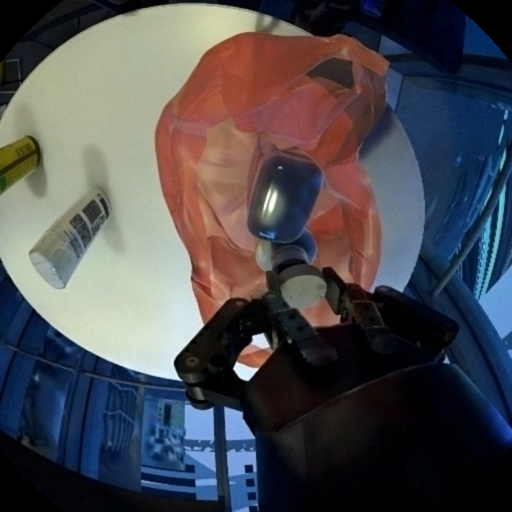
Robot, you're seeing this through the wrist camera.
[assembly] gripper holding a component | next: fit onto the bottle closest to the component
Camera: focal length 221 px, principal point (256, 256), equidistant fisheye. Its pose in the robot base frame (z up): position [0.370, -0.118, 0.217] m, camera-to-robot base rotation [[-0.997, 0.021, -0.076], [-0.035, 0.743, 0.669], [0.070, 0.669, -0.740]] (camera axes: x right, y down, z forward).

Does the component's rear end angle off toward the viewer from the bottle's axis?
Yes
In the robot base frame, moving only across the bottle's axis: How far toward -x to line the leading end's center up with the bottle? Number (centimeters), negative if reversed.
-0.4
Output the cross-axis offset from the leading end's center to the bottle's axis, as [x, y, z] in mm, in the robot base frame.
[3.9, 0.8, 0.0]
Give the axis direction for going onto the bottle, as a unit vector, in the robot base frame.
[0.00, 0.00, -1.00]
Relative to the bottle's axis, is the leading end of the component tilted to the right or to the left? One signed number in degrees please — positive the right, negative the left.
0
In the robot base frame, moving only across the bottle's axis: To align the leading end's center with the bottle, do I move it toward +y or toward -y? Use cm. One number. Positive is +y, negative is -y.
0.1
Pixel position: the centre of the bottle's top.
(291, 272)
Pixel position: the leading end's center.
(299, 283)
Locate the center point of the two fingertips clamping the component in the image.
(298, 280)
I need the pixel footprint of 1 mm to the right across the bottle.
1.2
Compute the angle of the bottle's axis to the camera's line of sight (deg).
48°
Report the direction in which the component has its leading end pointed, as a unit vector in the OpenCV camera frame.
[-0.04, -0.61, 0.79]
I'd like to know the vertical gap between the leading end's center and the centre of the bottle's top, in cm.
1.3 cm
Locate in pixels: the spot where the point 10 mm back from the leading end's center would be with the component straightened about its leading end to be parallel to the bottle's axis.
(302, 293)
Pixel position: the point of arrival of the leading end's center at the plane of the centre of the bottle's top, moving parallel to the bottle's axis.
(296, 271)
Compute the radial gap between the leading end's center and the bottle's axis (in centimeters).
0.4 cm
